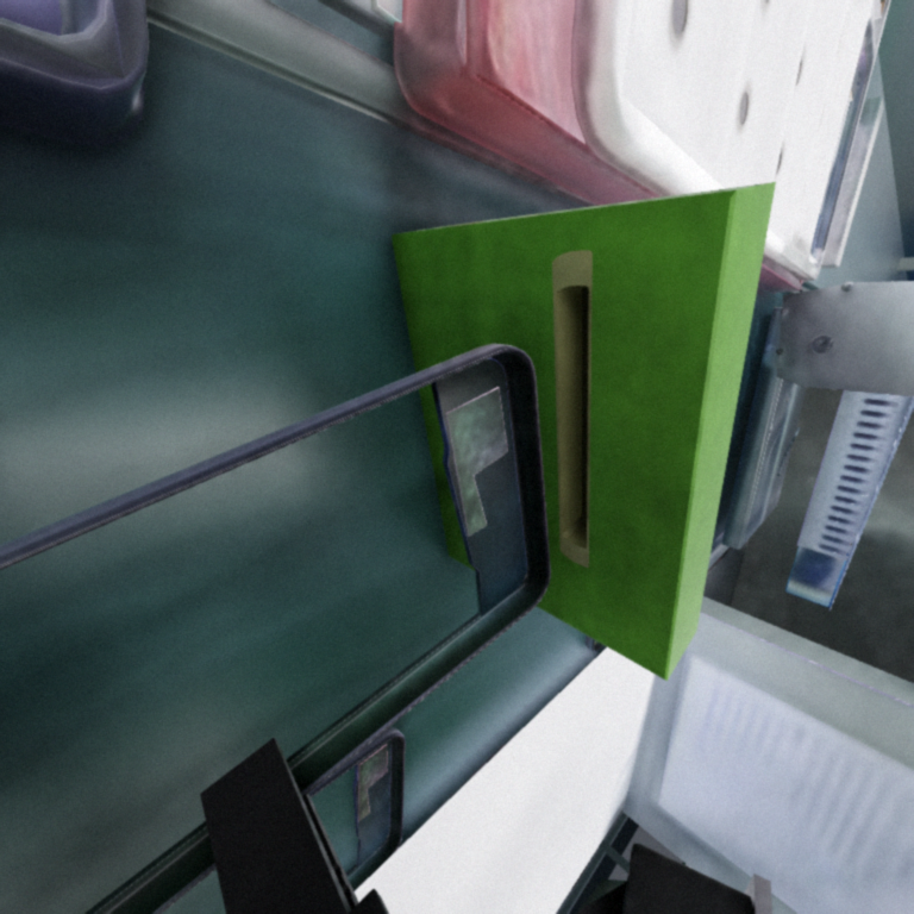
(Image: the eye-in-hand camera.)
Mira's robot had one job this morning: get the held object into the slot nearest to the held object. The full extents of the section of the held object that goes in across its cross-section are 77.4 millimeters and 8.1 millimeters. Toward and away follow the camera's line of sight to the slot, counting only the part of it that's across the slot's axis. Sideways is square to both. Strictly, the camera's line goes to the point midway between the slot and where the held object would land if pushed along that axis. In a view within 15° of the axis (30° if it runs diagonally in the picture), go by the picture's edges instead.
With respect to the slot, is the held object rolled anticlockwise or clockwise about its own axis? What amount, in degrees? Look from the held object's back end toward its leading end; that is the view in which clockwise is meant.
clockwise, 1°
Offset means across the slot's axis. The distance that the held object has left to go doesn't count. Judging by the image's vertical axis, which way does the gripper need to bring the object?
Up
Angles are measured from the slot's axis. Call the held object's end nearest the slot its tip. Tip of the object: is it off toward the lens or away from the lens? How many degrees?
Toward the lens, 9°
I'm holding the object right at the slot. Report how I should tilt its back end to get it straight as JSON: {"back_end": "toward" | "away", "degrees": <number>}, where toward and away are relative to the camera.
{"back_end": "toward", "degrees": 9}
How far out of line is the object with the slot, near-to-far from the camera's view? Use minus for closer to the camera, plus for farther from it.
+2.4 mm
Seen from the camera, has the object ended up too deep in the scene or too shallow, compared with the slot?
Too deep
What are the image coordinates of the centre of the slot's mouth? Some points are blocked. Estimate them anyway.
(573, 434)
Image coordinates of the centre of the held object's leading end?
(534, 480)
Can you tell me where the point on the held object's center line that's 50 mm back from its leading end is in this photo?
(362, 591)
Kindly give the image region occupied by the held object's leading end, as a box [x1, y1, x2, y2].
[510, 348, 553, 582]
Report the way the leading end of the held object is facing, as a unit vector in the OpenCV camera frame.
[0.78, -0.43, 0.45]
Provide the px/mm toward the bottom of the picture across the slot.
3.6
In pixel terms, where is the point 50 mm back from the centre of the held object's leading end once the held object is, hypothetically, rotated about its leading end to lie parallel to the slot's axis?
(378, 599)
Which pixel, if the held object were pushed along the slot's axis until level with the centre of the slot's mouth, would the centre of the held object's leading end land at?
(576, 449)
